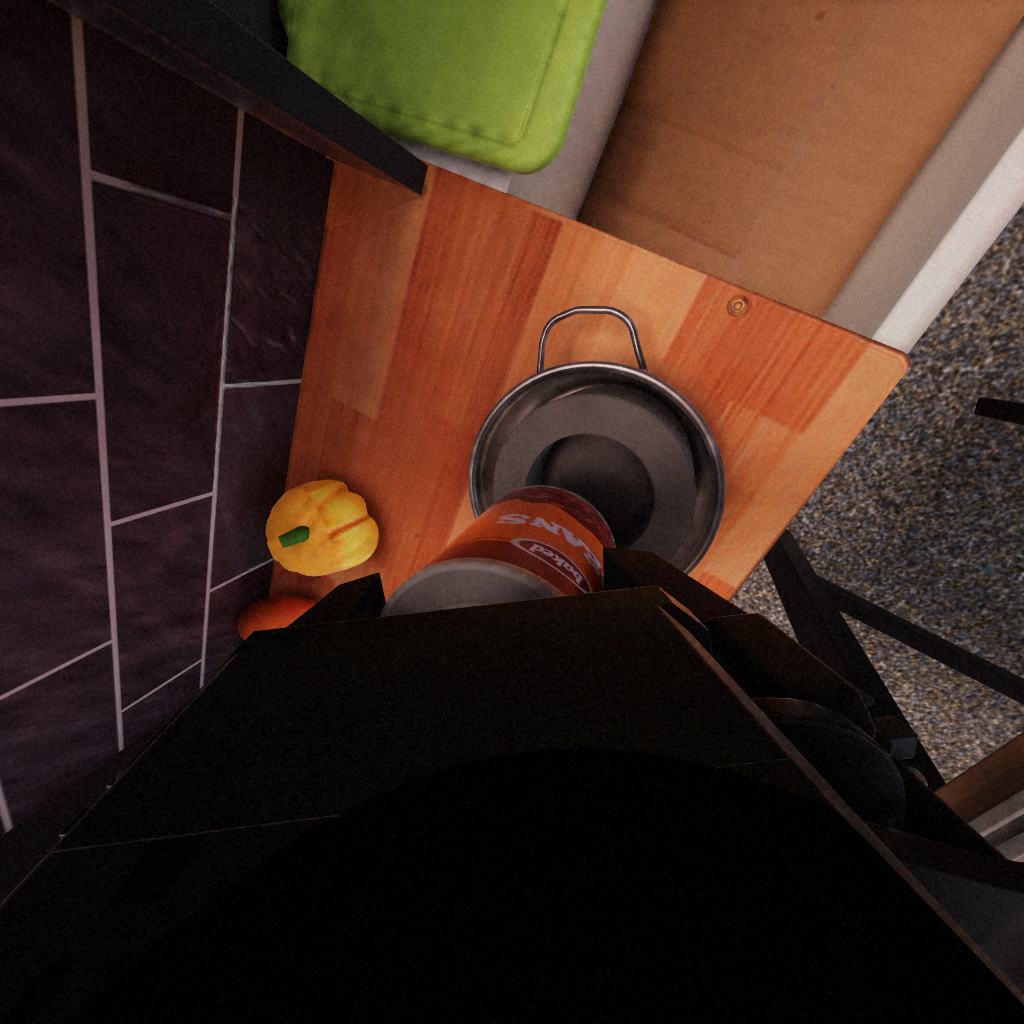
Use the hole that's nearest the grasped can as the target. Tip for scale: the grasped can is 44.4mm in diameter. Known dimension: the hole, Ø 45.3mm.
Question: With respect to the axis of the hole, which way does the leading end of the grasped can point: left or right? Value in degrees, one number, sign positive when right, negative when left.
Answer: -5
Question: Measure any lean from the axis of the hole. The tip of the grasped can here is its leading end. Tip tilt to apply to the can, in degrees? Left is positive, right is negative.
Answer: -5°
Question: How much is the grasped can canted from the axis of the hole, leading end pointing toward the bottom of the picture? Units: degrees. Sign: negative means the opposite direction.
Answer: +4
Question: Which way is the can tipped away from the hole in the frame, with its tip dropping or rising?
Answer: dropping
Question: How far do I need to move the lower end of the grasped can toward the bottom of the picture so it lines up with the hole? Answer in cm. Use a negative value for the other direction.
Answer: -1.14
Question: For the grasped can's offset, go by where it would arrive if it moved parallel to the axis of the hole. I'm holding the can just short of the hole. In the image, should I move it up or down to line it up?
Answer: up
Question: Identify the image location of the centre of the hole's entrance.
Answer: (586,498)
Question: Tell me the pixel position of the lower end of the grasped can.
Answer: (544,553)
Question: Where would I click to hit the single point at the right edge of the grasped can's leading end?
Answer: (616,562)
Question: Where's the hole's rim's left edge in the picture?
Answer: (524,491)
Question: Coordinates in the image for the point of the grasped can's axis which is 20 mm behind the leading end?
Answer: (530,580)
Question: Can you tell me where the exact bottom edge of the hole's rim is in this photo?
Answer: (582,557)
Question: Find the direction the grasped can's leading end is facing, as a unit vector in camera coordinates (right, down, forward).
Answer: [0.25, -0.27, 0.93]
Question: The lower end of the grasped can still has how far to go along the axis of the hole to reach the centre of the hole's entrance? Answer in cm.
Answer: 2.52 cm
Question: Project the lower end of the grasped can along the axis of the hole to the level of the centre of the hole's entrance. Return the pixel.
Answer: (562,525)
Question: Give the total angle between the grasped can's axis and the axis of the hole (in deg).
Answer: 6
